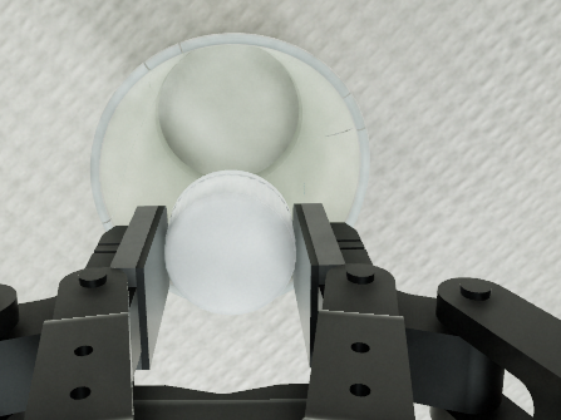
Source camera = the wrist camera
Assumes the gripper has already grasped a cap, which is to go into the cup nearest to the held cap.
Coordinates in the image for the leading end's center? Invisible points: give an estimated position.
(231, 228)
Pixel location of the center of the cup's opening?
(233, 178)
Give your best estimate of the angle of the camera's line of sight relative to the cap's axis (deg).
21°
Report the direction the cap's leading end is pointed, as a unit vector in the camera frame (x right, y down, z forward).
[0.02, -0.23, 0.97]
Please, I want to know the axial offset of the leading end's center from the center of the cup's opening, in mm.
1.1 mm
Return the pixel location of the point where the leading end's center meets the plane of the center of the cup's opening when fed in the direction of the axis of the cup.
(231, 227)
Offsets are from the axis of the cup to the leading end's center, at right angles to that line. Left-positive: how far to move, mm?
-1.0 mm
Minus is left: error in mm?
-1.0 mm
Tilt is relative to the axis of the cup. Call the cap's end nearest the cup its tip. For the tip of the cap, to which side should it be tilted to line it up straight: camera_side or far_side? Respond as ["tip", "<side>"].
["tip", "camera_side"]
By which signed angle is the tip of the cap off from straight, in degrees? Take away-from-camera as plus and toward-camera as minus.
+2°
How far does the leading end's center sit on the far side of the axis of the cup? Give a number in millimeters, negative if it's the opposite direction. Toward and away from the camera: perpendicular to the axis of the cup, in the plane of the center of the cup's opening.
+13.5
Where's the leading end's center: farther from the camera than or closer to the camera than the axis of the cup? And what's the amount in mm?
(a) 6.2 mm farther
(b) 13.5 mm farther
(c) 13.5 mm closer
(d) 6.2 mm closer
b
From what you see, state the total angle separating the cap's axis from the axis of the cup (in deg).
3°
